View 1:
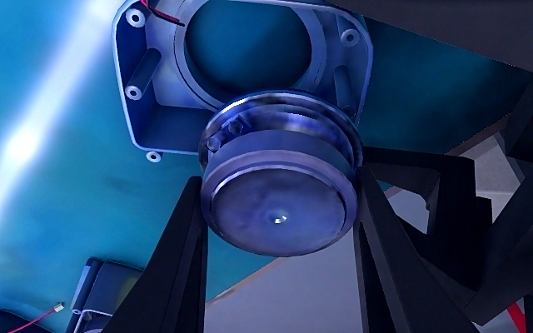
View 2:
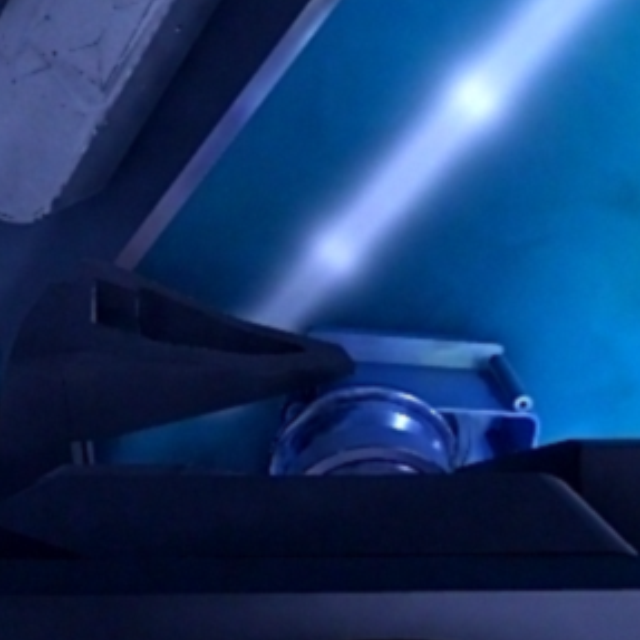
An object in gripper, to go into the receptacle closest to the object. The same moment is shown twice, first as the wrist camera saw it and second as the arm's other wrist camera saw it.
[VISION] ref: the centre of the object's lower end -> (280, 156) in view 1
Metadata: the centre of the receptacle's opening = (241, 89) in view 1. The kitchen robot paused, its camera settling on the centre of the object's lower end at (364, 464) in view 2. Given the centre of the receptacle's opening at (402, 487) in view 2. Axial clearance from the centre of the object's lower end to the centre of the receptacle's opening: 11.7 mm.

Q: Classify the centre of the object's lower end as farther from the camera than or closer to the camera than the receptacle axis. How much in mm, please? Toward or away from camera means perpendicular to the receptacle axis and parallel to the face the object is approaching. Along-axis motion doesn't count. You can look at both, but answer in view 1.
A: Farther, 16 mm
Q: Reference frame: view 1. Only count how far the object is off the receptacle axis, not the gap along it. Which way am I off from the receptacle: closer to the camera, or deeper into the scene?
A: Deeper into the scene.
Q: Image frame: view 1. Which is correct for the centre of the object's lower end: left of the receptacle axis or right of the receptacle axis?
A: Right
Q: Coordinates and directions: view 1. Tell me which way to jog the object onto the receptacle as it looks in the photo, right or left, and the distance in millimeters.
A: Left, 15 millimeters
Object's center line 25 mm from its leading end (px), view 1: (277, 214)
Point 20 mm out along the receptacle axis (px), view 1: (234, 127)
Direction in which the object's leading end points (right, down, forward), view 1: [0.06, -0.68, 0.73]
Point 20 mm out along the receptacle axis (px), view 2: (411, 532)
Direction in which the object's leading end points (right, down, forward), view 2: [-0.07, -0.44, 0.89]
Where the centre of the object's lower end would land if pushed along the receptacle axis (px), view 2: (361, 441)
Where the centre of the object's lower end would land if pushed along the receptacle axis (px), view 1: (281, 134)
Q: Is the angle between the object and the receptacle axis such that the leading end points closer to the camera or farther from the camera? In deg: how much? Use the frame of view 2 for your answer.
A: Closer, 0.3 deg
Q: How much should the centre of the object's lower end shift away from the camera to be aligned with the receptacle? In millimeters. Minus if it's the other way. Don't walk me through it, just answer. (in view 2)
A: 19
